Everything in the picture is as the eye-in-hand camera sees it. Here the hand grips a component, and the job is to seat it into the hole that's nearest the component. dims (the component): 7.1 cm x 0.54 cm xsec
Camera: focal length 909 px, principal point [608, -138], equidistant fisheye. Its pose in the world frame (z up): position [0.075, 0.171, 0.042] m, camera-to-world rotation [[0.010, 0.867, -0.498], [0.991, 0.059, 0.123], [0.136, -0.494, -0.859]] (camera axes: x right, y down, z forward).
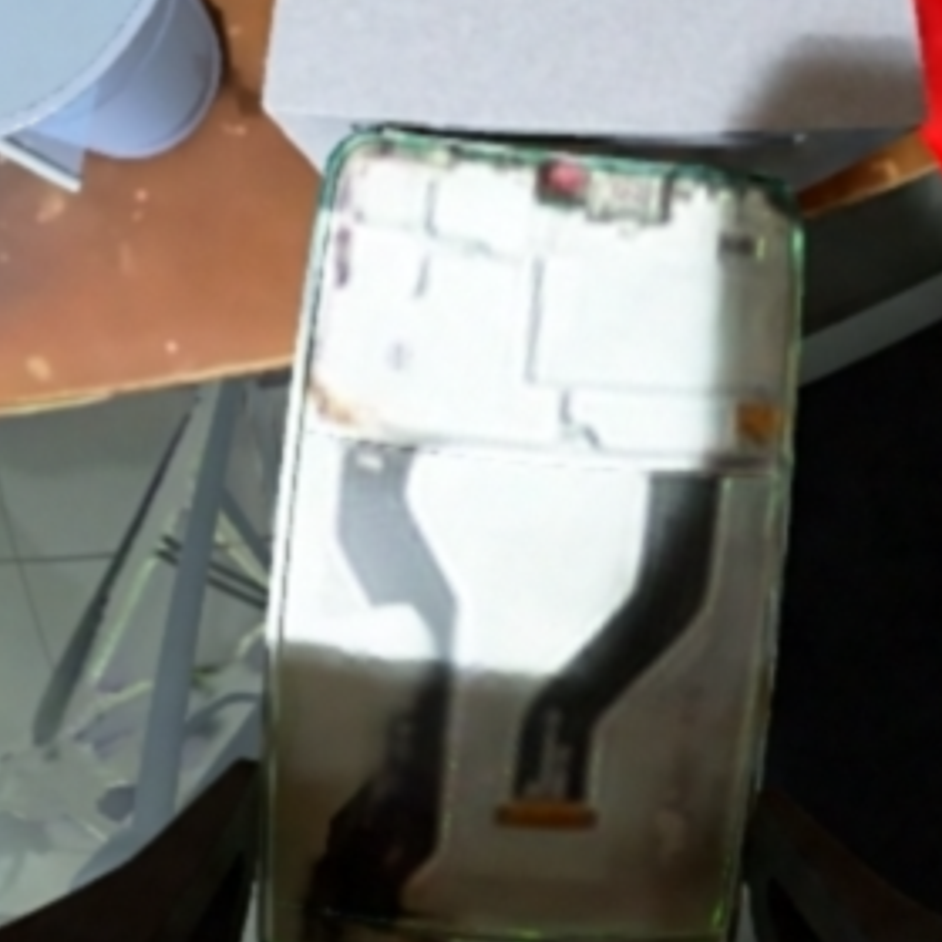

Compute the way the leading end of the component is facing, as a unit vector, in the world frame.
[-1.00, 0.09, 0.01]
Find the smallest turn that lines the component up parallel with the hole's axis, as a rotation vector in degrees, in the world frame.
[0, 0, 5]
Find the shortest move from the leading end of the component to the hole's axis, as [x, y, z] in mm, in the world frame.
[0.0, 2.5, -6.8]
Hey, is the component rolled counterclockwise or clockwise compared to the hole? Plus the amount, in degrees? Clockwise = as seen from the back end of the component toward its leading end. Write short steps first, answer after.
Across its leading end, its midline runs from [358, 126] to [778, 173]
Matched to the hole, that would run from [357, 126] to [777, 174]
So it's rolled about 1° counterclockwise
So: counterclockwise, 1°
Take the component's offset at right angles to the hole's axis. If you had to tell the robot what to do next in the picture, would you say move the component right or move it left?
I'd say move it right.
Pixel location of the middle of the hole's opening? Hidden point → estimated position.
[582, 139]
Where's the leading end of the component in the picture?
[570, 155]
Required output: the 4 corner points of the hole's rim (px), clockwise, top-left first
[349, 123], [808, 135], [795, 144], [355, 132]
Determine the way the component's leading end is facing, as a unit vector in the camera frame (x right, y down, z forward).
[0.08, -0.86, 0.50]
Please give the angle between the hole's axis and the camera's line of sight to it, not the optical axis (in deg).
78°
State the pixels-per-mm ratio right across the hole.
6.4
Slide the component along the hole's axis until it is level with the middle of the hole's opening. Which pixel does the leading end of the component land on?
[570, 129]
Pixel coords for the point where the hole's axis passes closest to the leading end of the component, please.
[582, 164]
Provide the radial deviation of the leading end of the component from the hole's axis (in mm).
7.3 mm
